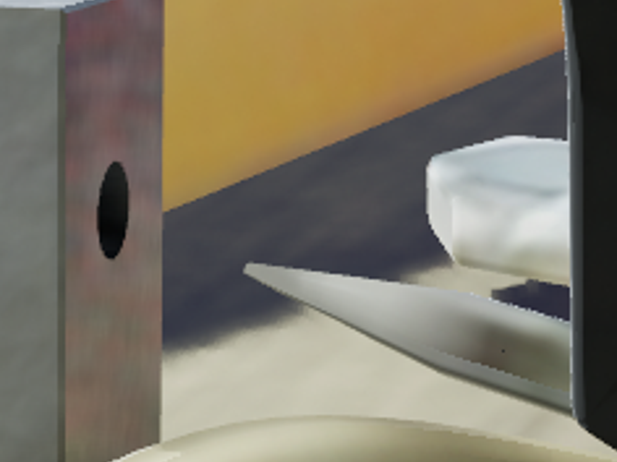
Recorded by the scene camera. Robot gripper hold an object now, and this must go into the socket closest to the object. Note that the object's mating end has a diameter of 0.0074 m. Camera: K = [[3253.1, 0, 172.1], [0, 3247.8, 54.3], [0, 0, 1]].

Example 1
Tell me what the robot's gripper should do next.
Swing the object's rear end 12.5° toward the top of the picture and 7.4° away from the viewer, pivoting on its leading end. Shift the object 4.2 mm toward the top of the picture and 3.2 mm away from the viewer. Then slide it straight in.
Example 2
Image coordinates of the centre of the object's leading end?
(247, 268)
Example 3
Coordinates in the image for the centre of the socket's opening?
(113, 210)
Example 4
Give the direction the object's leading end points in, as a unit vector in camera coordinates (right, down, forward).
[-0.87, -0.25, 0.42]
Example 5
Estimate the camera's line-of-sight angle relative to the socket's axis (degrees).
71.7°
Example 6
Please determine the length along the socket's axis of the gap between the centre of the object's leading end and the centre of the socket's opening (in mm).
13.3 mm
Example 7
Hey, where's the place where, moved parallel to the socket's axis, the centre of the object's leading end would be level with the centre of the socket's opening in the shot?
(98, 258)
